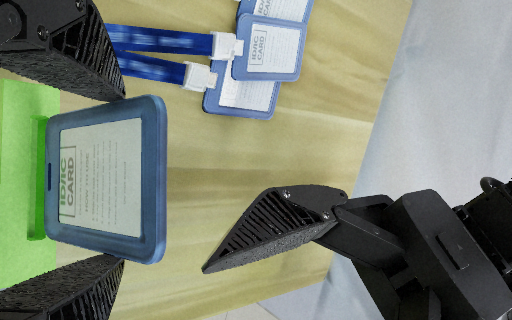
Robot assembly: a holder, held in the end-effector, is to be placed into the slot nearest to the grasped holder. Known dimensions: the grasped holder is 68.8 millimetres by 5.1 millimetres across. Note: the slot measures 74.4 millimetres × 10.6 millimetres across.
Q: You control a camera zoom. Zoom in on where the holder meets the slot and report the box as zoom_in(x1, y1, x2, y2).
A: zoom_in(0, 50, 220, 270)
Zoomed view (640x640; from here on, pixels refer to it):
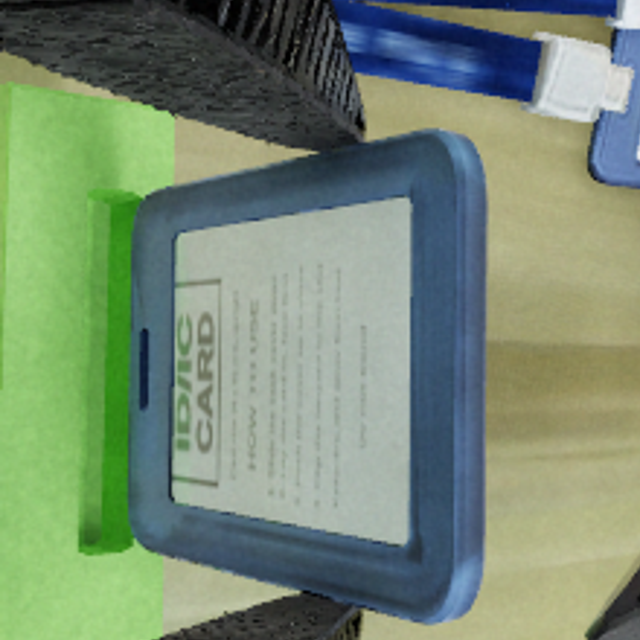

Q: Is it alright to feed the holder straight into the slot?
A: Yes. It's lined up and straight, so slide it straight in.
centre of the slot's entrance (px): (110, 370)
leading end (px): (141, 369)
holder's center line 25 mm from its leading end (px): (196, 370)
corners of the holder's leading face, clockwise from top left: (129, 214), (156, 217), (152, 523), (125, 525)
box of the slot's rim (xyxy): [77, 186, 142, 556]
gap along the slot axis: 15.5 mm
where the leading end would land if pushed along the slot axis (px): (109, 370)
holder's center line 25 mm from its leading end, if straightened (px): (198, 367)
